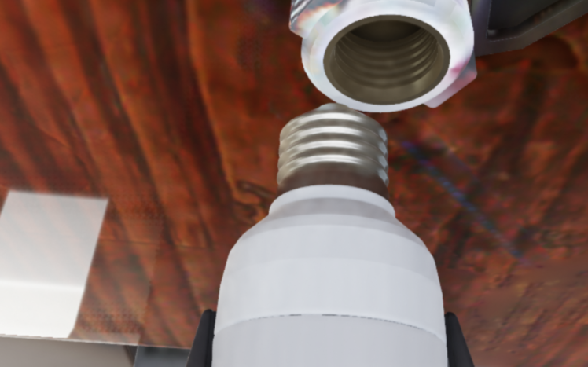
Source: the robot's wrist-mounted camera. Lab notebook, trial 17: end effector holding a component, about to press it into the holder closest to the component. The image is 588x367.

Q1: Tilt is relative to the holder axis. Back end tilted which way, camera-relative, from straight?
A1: Away from the camera.
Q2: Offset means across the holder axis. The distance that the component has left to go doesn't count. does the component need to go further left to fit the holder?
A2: no
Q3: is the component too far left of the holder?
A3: yes
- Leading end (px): (334, 113)
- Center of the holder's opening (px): (385, 63)
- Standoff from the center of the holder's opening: 17.6 mm
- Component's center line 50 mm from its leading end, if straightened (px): (328, 299)
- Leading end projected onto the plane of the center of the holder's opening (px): (335, 62)
